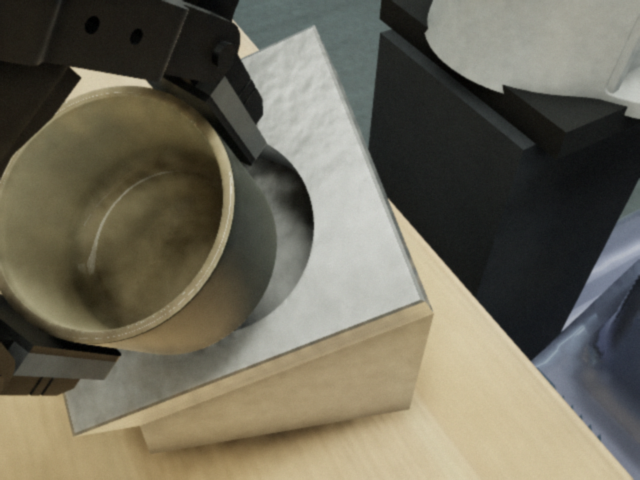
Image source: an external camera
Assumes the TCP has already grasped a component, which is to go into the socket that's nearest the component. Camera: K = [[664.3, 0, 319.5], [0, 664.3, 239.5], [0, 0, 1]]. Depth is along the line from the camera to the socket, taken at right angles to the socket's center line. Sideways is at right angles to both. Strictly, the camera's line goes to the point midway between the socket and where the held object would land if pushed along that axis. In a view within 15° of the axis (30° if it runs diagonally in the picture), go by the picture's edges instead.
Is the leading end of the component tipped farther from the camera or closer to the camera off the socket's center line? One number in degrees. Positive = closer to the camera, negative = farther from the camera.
0

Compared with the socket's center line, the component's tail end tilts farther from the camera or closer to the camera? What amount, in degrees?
0°

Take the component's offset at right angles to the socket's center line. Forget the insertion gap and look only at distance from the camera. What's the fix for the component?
Move it toward the camera.

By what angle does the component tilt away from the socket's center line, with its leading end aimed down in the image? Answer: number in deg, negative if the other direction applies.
4

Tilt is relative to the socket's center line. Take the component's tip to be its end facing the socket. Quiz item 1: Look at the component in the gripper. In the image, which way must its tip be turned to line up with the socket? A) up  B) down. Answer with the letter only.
A
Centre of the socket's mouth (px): [214, 231]
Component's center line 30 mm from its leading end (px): [124, 219]
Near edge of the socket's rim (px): [303, 271]
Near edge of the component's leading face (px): [266, 292]
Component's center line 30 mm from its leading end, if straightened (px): [119, 226]
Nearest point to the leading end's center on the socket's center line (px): [196, 221]
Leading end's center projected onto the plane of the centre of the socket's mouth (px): [196, 257]
